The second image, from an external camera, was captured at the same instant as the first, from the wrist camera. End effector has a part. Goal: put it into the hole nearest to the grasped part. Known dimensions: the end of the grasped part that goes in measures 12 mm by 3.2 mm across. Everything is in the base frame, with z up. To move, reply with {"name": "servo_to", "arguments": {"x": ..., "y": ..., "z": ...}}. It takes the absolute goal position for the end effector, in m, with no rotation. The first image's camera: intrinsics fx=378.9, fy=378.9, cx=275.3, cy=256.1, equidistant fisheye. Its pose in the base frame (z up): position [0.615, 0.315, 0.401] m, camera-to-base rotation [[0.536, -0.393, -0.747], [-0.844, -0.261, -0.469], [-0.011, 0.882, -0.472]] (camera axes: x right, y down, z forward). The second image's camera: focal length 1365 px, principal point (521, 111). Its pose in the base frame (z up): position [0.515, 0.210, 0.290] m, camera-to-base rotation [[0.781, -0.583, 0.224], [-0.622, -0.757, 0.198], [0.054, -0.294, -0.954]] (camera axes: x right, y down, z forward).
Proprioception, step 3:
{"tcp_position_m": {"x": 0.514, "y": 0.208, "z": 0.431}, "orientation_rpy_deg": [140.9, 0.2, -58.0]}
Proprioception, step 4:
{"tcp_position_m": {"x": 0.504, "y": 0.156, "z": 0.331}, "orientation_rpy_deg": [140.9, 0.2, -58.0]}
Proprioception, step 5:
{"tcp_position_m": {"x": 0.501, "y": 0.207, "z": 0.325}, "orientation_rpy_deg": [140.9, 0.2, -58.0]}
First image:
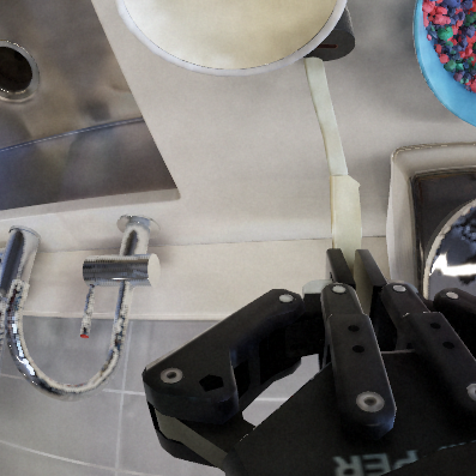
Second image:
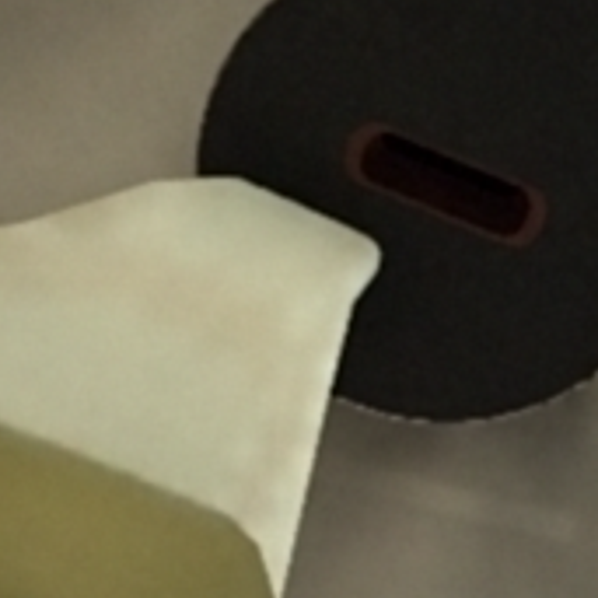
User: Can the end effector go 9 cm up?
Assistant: {"name": "servo_to", "arguments": {"x": 0.501, "y": 0.207, "z": 0.415}}

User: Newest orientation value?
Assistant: [140.9, 0.2, -58.0]

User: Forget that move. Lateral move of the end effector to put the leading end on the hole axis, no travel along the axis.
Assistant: {"name": "servo_to", "arguments": {"x": 0.510, "y": 0.202, "z": 0.326}}

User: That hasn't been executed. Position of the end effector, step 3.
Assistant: {"x": 0.514, "y": 0.208, "z": 0.431}
